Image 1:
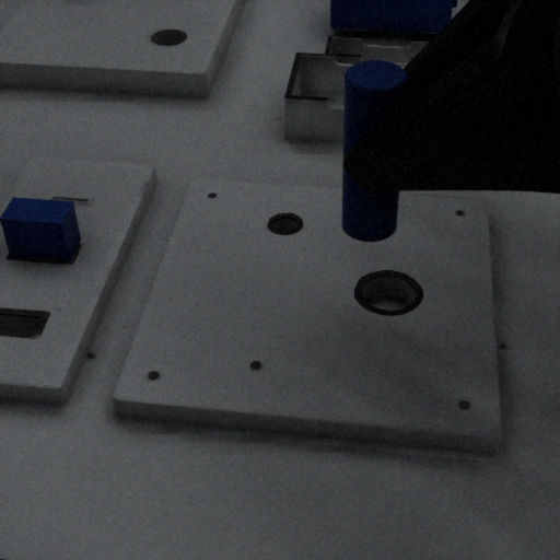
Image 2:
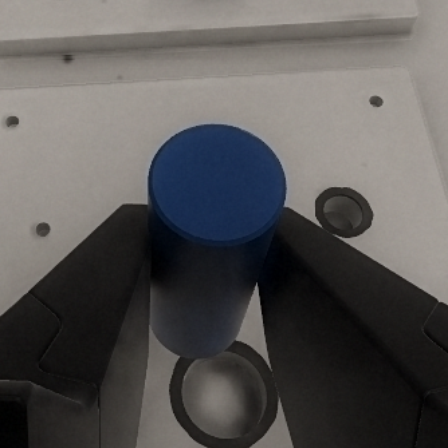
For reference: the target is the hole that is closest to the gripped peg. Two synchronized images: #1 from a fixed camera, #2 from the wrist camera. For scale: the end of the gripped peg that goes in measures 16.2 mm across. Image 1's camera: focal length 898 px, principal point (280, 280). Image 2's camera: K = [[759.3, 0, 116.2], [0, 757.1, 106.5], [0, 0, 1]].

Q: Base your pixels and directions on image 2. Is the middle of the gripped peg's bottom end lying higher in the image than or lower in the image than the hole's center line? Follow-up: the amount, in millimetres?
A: 7 mm higher
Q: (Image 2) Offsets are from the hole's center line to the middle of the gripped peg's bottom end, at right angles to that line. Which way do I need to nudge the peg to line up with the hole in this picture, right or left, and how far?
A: Right, 7 mm
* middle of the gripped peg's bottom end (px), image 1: (369, 225)
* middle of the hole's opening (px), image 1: (388, 292)
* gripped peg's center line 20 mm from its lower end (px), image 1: (371, 169)
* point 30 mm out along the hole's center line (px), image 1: (395, 218)
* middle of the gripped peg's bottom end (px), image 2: (194, 312)
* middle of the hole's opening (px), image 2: (224, 392)
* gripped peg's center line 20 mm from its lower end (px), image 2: (201, 270)
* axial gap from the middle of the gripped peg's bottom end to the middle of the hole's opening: 32 mm
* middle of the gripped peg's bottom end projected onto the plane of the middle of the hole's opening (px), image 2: (187, 356)
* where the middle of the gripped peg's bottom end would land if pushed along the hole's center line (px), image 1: (364, 304)
